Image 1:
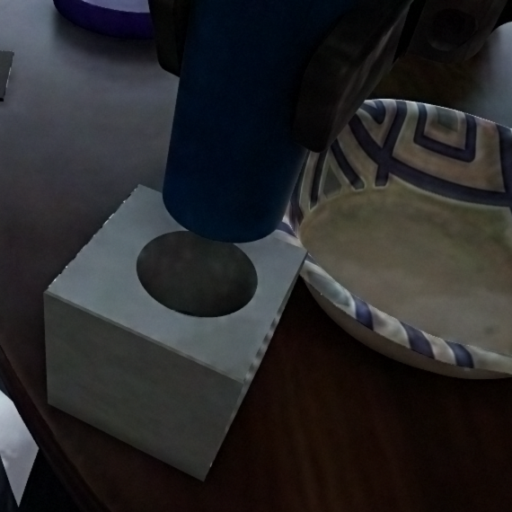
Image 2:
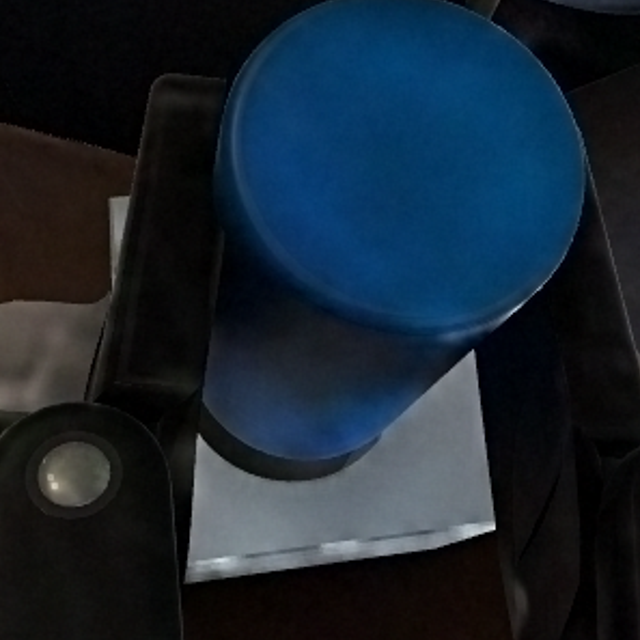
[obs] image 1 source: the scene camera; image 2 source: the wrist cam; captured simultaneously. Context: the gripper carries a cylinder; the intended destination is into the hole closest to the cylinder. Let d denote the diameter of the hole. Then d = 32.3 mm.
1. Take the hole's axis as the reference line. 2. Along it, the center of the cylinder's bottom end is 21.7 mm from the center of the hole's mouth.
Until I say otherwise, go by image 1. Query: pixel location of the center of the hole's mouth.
[197, 271]
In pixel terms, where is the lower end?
[222, 203]
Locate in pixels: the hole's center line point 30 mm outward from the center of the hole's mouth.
[220, 175]
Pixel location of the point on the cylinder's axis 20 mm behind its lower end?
[242, 127]
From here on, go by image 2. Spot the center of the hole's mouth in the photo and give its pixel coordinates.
[291, 365]
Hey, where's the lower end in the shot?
[303, 342]
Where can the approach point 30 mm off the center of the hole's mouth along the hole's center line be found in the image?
[324, 309]
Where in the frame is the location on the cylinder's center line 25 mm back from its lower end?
[336, 282]
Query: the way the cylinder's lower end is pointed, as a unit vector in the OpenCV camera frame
[-0.19, 0.37, 0.91]
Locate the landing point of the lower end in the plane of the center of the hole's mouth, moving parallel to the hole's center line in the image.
[281, 379]
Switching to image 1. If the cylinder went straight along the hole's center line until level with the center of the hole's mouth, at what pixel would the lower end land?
[205, 269]
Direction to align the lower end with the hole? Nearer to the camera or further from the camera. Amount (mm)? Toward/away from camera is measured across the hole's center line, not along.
1.5 mm nearer
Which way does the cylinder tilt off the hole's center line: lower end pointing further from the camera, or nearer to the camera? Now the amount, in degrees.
1° further
